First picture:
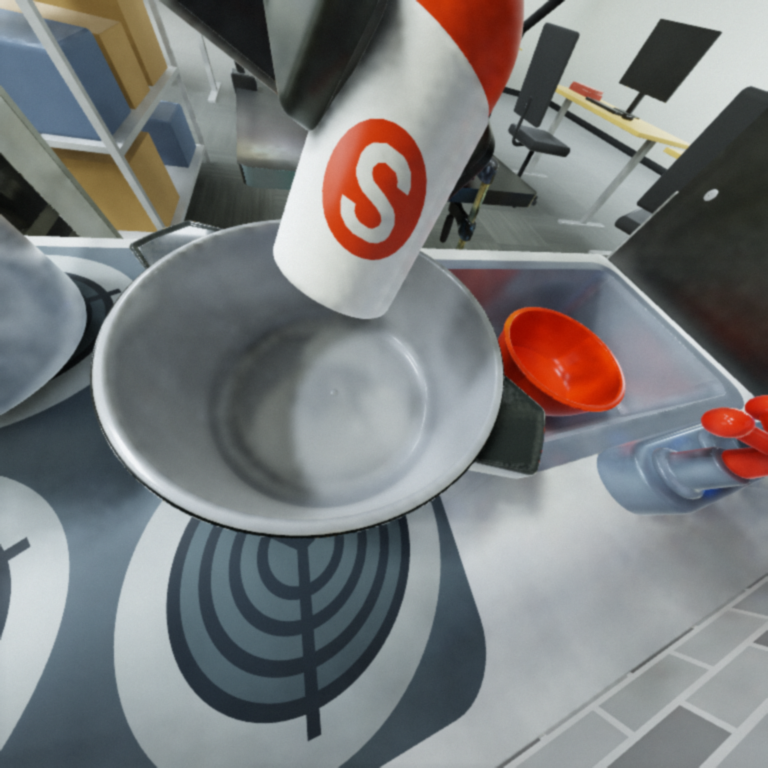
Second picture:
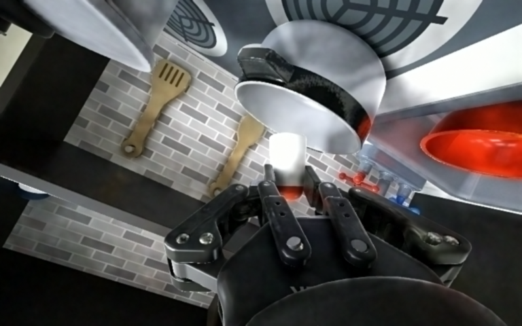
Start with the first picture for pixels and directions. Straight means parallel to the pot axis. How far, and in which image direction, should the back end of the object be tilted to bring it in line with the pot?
22° to the left
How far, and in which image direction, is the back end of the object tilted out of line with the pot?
22° to the right
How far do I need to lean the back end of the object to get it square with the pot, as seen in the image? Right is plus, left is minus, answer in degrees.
-22°
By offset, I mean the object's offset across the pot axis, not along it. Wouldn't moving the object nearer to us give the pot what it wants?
Yes
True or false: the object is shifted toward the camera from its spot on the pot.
False
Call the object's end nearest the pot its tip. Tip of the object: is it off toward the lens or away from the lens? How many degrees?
Toward the lens, 14°
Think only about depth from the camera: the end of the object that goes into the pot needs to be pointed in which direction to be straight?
Away from the camera
